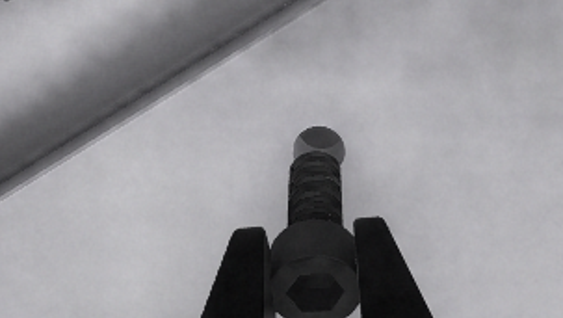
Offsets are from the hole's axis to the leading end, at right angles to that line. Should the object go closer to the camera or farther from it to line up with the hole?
Farther
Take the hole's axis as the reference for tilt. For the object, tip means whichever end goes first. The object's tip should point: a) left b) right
b
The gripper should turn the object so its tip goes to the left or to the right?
So the tip goes to the right.
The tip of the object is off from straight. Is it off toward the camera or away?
toward
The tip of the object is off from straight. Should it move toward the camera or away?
away
